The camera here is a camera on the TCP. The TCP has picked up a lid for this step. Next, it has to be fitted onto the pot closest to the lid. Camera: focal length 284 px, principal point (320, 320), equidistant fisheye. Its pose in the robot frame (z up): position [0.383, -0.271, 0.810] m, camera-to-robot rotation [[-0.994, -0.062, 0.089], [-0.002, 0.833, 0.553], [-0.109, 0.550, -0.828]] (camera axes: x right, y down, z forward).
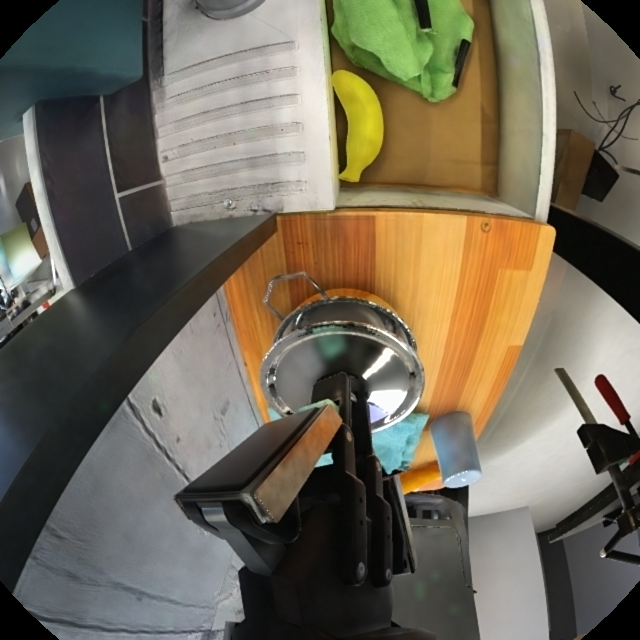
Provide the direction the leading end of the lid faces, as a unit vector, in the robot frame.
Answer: [0.02, 0.00, -1.00]
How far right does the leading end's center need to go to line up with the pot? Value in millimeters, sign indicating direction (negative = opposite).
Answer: 0.4
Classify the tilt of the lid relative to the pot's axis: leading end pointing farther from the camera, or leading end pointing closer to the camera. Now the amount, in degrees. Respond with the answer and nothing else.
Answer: 0°
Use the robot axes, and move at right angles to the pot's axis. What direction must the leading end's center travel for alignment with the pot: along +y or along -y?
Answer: +y
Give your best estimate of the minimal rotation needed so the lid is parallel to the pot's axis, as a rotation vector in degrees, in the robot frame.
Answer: [0, 1, 0]
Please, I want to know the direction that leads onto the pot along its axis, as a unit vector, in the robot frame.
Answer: [0.00, 0.00, -1.00]
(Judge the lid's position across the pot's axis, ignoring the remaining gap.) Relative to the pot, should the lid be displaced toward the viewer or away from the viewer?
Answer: Away from the viewer
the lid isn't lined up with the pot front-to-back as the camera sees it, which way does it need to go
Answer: back, away from the camera
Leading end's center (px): (341, 387)
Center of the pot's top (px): (344, 362)
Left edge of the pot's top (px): (271, 357)
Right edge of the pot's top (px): (416, 366)
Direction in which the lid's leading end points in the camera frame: [0.09, -0.55, 0.83]
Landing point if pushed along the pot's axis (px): (343, 359)
